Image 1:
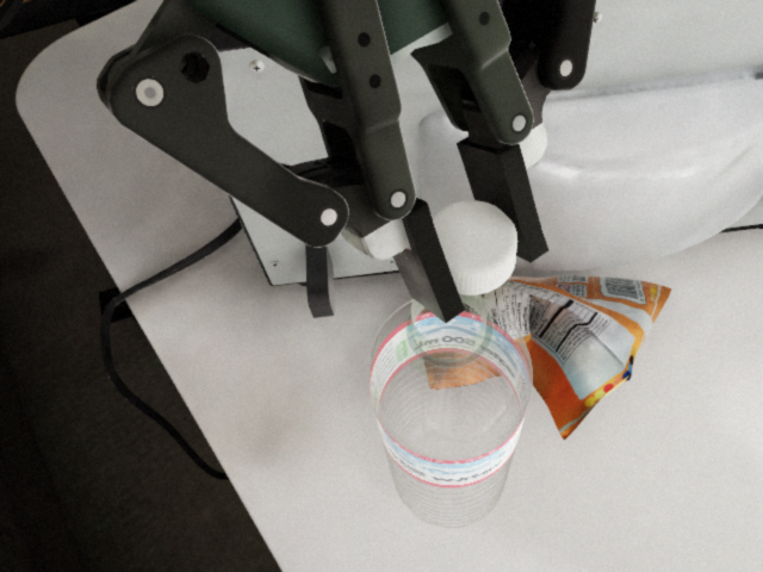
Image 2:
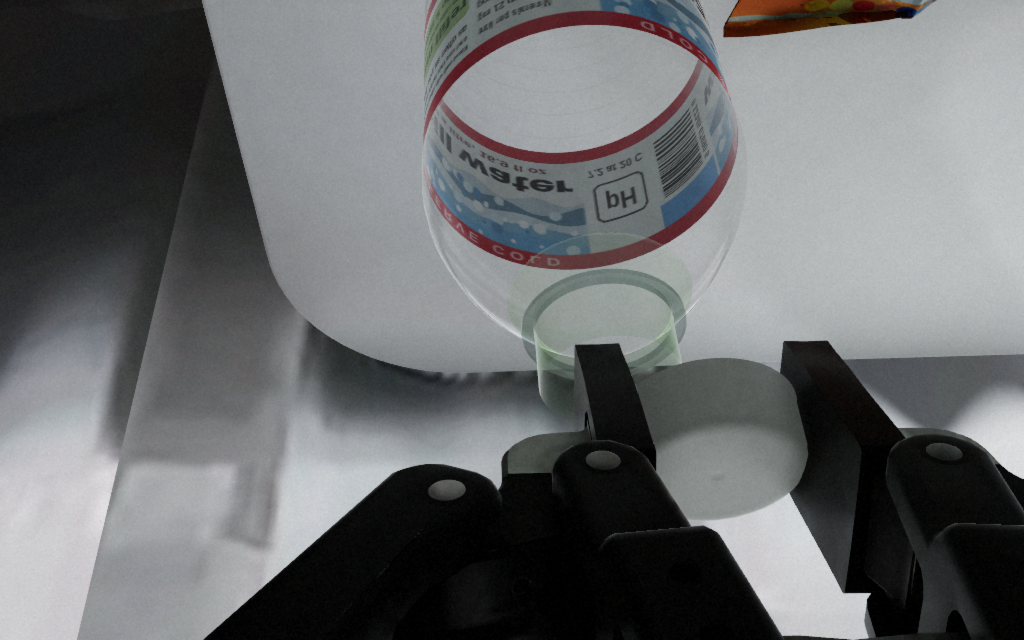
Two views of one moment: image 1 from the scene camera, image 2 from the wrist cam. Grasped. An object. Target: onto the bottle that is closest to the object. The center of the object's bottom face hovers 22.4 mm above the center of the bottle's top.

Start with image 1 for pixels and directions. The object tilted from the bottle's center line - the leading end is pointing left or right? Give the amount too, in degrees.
1 deg right
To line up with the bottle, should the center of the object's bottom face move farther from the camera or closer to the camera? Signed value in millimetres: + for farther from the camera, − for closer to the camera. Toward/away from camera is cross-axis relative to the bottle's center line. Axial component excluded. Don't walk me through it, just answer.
-13
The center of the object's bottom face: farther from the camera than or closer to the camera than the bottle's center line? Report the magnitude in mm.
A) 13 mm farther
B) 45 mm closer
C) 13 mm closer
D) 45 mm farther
A
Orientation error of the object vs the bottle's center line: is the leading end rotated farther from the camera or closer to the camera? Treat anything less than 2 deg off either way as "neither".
neither
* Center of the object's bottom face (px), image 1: (470, 256)
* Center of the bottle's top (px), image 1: (448, 326)
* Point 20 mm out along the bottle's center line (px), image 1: (448, 296)
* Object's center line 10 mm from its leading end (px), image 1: (470, 237)
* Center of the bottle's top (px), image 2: (604, 331)
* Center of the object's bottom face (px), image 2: (705, 414)
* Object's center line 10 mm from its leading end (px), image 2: (716, 469)
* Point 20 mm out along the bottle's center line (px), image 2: (616, 427)
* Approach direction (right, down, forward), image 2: [-0.04, -0.75, 0.65]
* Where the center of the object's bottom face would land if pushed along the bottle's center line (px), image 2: (684, 306)
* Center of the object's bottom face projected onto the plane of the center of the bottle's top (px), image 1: (468, 292)
